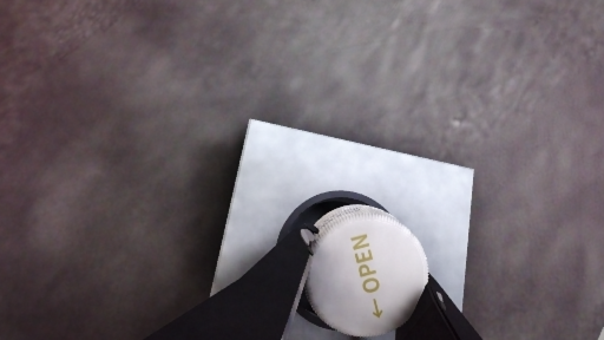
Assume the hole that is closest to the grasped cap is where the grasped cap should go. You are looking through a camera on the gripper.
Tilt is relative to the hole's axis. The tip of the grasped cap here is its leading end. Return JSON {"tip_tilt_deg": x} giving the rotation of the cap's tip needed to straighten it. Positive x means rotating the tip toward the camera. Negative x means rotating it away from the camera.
{"tip_tilt_deg": 6}
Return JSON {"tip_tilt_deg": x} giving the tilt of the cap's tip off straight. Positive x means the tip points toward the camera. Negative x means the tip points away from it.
{"tip_tilt_deg": -6}
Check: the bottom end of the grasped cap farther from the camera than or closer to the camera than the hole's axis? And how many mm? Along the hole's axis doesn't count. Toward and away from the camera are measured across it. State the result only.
2 mm farther
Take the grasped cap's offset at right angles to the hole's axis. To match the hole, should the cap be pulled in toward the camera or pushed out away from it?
Pulled in
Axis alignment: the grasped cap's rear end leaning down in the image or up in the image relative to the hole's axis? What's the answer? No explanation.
Down
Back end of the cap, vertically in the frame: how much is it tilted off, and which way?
15°, down
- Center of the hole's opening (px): (343, 258)
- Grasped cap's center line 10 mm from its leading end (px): (363, 270)
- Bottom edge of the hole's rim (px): (340, 323)
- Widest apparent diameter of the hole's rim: 126 px
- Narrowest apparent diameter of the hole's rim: 119 px
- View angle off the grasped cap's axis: 18°
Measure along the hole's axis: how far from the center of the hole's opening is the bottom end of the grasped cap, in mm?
Unclear from nearly end-on: roughly 0 to 7 mm. A side view would settle it.
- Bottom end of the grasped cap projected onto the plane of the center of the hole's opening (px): (351, 258)
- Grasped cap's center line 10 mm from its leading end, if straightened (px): (367, 259)
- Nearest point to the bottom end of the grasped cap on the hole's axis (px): (347, 258)
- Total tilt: 16°
